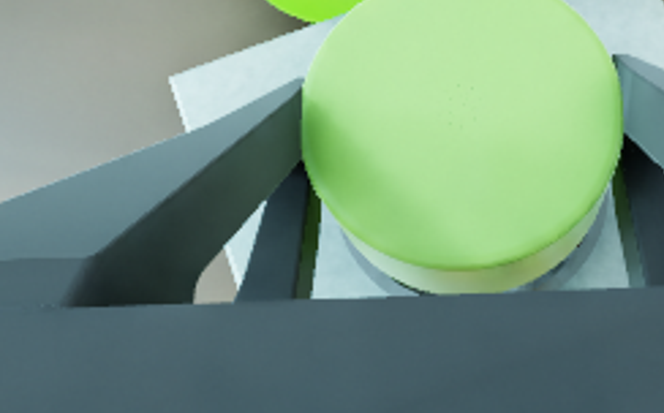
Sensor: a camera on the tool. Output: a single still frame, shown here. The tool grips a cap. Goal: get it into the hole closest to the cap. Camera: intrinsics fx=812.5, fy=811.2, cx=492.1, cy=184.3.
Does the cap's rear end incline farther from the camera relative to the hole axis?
No

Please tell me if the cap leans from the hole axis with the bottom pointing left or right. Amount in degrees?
Right, 1°

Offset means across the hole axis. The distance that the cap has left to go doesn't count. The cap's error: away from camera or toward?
Toward the camera.

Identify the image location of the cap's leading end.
[467, 158]

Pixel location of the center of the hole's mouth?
[471, 184]

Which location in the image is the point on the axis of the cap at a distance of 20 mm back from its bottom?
[461, 112]

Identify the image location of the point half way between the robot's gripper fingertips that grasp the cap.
[462, 100]

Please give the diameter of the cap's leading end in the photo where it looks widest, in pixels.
281 px

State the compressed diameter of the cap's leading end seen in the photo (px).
262 px

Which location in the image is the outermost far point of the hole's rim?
[463, 77]

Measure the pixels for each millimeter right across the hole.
5.0

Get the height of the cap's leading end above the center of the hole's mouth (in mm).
22.4 mm

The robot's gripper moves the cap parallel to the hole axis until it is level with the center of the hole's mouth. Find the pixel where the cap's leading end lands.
[471, 206]

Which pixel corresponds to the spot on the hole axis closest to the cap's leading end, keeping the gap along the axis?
[467, 134]

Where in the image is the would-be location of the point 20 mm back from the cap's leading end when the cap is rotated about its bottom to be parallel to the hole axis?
[462, 102]
